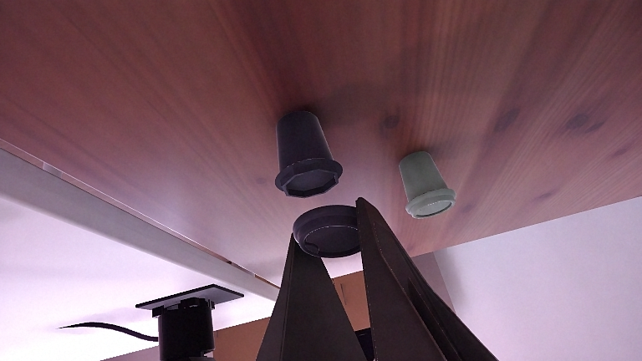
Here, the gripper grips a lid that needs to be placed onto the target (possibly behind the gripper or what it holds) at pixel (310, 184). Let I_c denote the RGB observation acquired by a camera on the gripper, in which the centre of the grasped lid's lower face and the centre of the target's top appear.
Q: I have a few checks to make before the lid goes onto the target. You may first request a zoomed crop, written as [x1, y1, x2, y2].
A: [190, 90, 390, 290]
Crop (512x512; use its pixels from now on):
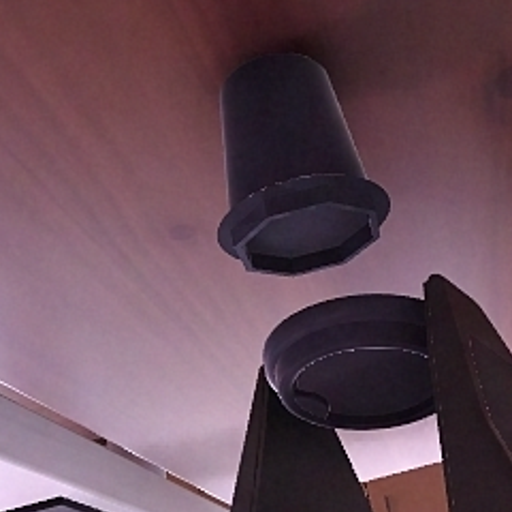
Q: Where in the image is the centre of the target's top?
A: (308, 242)
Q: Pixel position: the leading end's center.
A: (367, 352)
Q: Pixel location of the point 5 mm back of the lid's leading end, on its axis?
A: (369, 378)
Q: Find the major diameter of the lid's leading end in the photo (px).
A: 209 px
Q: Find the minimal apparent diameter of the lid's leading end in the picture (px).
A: 109 px
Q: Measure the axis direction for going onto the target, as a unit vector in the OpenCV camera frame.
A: [-0.21, -0.87, 0.45]
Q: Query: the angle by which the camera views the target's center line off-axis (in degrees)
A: 63 deg
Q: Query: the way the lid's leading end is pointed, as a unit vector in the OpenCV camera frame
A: [-0.04, -0.78, 0.62]
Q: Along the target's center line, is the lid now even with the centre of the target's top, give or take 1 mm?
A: No
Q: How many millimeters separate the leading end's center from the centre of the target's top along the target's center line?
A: 29.5 mm
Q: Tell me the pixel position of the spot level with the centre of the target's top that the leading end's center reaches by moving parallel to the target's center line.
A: (331, 206)
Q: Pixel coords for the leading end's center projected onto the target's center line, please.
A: (340, 382)
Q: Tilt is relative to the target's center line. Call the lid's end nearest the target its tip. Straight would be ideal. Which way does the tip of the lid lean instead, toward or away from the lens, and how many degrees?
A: Away from the lens, 12°
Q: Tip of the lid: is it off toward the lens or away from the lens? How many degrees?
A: Away from the lens, 12°
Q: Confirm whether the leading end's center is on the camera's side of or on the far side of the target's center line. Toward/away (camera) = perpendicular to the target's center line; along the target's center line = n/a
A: Camera's side
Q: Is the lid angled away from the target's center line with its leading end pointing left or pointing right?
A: Right
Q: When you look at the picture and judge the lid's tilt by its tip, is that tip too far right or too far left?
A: The tip is too far right.
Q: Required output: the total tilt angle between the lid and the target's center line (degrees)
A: 15 deg
